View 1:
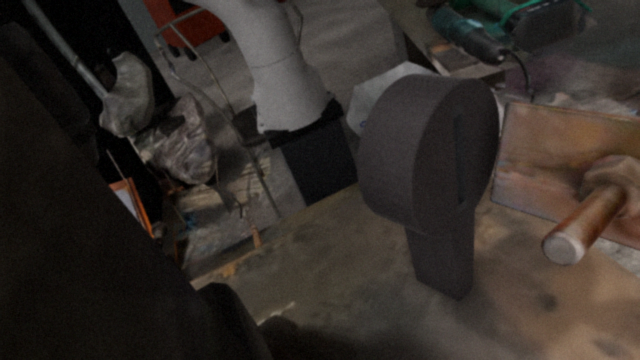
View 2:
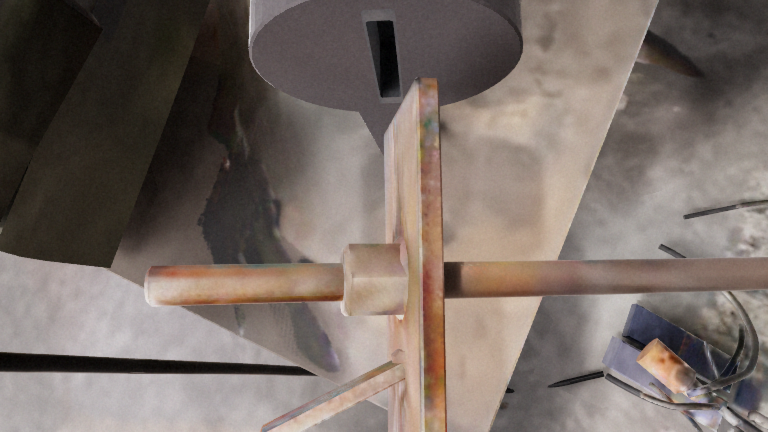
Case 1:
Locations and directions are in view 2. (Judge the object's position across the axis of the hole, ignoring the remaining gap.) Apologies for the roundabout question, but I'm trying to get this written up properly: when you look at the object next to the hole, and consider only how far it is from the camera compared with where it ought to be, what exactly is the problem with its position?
It's too close to the camera
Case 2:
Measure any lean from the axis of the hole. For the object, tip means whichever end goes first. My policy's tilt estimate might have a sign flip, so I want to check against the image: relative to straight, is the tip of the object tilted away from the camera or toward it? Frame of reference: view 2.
The tip is tilted toward the camera.
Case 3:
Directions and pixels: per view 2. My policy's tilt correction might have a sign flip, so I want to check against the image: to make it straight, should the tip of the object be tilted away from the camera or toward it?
The tip should be tilted away from the camera.
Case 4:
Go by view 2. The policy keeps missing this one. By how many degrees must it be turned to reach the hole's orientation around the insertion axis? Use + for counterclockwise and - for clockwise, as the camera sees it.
13.4°
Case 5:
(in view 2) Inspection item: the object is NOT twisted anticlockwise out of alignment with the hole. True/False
True
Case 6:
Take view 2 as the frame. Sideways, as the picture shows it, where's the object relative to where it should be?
Too far right
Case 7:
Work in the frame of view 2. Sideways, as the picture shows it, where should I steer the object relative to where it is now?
Further left
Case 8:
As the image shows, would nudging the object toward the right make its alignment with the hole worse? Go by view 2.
Yes
